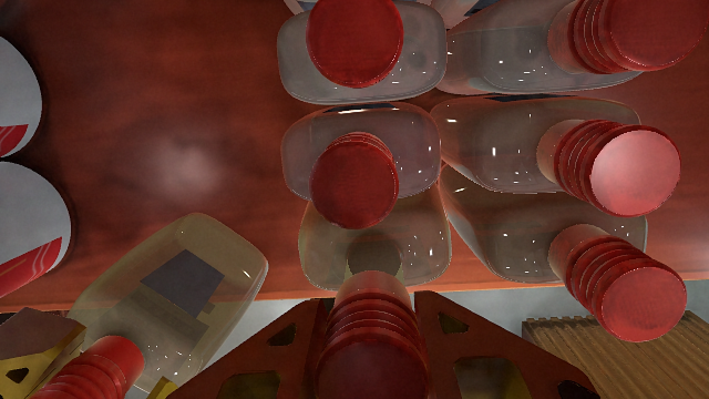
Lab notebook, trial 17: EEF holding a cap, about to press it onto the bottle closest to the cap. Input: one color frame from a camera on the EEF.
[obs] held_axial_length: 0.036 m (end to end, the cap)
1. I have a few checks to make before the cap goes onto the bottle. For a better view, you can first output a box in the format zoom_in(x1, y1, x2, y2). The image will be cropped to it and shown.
zoom_in(290, 209, 480, 399)
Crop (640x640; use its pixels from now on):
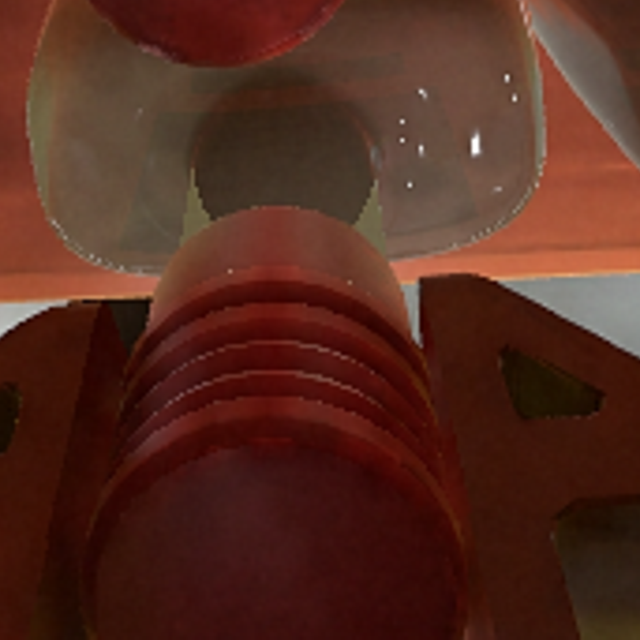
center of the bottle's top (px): (281, 306)
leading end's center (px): (278, 324)
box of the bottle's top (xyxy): [170, 201, 393, 406]
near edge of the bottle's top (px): (283, 201)
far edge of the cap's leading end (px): (277, 442)
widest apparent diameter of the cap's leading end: 259 px
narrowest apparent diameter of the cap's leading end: 238 px
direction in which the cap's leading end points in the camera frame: [0.05, -0.20, 0.98]
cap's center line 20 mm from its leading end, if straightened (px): (276, 464)
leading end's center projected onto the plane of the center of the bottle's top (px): (279, 304)
